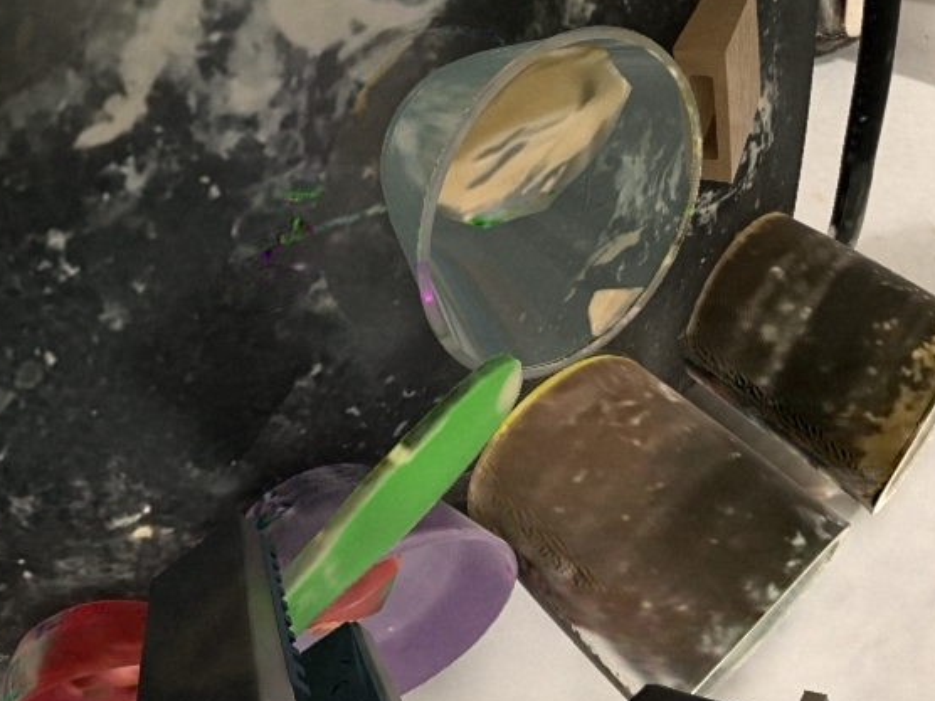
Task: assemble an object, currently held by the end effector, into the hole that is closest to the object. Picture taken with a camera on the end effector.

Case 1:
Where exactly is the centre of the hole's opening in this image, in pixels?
(704, 119)

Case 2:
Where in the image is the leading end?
(518, 369)

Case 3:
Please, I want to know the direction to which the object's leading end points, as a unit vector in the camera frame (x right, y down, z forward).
[0.65, -0.62, 0.44]

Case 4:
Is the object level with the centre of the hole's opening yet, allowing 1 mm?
No

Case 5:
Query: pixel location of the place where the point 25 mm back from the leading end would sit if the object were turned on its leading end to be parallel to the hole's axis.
(462, 463)

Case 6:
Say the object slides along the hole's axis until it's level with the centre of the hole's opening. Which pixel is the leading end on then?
(671, 97)

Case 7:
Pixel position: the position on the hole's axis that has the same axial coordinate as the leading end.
(568, 402)

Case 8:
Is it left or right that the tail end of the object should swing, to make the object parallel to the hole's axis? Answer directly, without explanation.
Right

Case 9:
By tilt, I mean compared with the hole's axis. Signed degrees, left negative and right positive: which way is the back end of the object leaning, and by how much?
-11°

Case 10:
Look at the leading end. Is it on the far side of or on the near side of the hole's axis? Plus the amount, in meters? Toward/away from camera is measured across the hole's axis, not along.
Near side, 0.002 m

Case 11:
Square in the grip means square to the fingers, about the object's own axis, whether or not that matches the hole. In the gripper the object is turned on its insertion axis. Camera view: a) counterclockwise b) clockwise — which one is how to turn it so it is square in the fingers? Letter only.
a

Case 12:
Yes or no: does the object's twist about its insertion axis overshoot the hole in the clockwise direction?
Yes
